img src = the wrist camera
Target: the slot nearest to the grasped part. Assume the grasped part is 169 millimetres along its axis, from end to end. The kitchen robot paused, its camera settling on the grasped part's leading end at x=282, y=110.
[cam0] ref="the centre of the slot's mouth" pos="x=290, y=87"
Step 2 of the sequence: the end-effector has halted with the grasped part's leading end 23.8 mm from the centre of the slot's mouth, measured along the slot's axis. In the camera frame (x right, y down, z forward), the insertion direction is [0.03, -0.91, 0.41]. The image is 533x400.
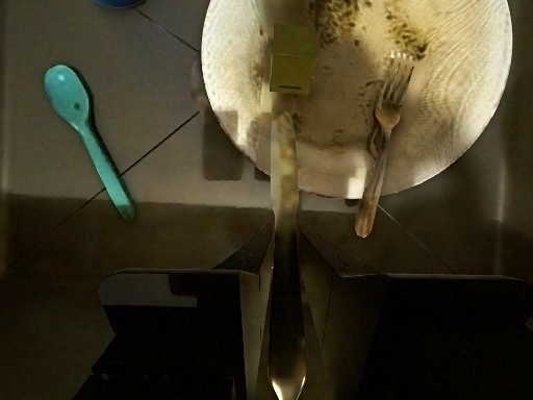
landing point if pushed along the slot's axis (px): x=282, y=89
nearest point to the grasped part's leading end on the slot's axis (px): x=290, y=107

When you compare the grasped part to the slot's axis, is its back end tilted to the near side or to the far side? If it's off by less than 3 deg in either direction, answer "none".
none

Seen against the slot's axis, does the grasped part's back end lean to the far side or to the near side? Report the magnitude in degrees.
0 deg
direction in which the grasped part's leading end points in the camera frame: [0.03, -0.91, 0.41]

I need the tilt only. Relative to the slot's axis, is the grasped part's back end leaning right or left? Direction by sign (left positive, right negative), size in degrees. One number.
0
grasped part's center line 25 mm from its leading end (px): x=282, y=134
